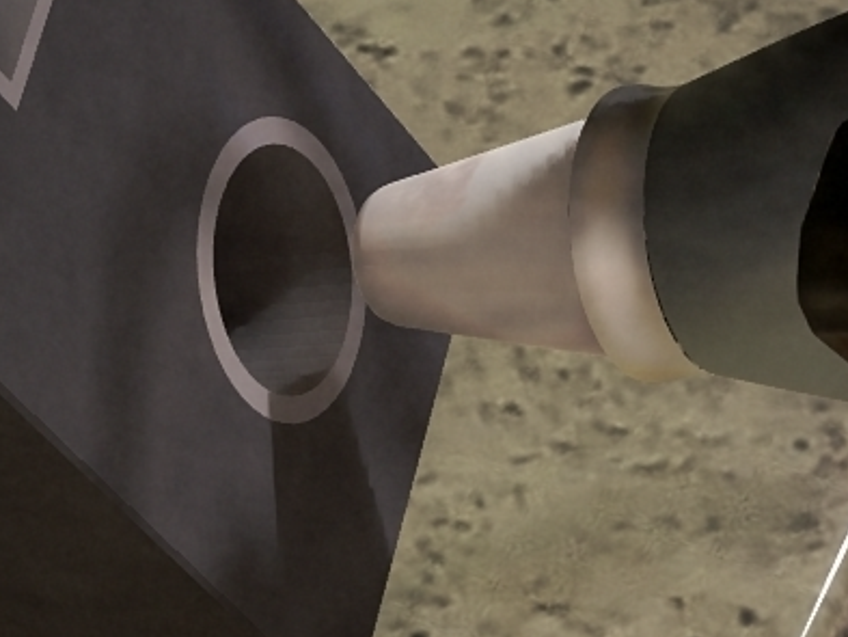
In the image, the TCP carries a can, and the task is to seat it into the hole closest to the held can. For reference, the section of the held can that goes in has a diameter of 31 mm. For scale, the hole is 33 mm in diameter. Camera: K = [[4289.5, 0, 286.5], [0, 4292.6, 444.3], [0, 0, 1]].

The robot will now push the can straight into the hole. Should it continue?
Yes. It's lined up and straight, so push it straight in.

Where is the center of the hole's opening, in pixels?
(284, 270)

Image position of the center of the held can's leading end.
(376, 256)

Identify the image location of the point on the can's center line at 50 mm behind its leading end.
(728, 227)

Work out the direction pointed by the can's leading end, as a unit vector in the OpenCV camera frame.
[-0.85, 0.05, 0.53]

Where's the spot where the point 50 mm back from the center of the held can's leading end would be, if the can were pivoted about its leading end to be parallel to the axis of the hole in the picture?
(724, 227)

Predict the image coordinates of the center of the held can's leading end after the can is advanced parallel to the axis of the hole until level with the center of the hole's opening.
(283, 264)
